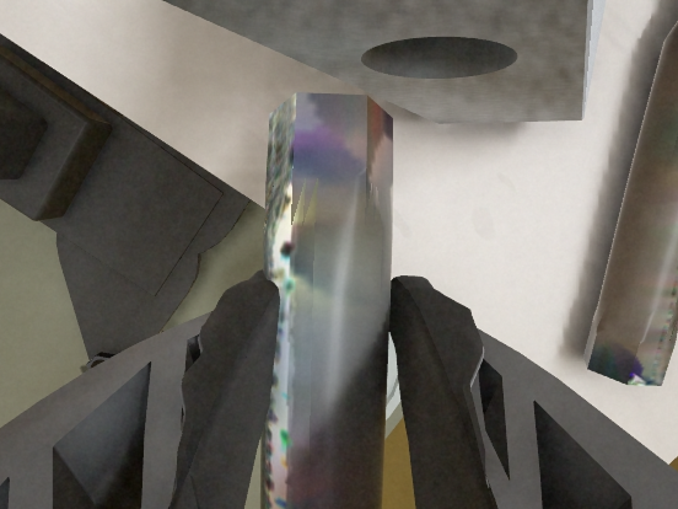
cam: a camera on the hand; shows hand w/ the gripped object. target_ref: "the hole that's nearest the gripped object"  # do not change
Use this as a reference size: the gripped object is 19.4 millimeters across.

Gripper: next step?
Tilt the gripped object's back end 11.7° away from the camera, pivoting on its leading end. Move the gripped object 0.015 m right and 0.002 m away from the camera. Then slide it straight in.

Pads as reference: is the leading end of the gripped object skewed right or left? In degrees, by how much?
1.0° left

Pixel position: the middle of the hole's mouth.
(436, 61)

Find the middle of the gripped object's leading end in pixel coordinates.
(331, 115)

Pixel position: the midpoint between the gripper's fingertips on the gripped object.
(327, 313)

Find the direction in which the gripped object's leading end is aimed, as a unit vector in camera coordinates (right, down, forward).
[0.03, -1.00, -0.07]

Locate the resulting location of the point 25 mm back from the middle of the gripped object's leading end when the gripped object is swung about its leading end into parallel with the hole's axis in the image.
(326, 280)

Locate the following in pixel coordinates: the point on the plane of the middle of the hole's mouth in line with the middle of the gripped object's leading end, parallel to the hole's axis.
(333, 55)

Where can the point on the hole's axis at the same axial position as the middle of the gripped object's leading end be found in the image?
(430, 120)
